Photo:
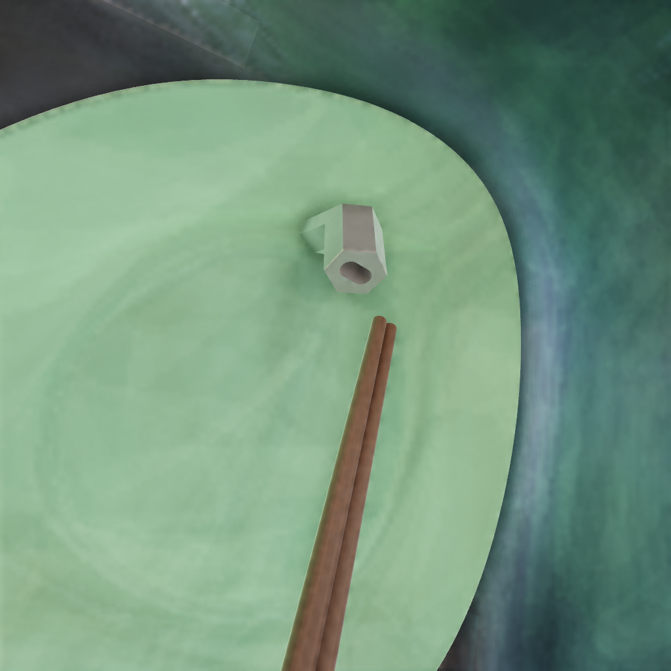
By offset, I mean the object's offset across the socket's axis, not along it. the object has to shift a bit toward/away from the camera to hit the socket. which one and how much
toward, 6 mm
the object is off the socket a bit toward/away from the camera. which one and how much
away, 6 mm
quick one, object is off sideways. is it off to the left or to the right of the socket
to the right
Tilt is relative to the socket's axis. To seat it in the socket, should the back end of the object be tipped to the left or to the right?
right
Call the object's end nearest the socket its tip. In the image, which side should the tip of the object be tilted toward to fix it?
Left
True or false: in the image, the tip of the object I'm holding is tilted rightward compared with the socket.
True
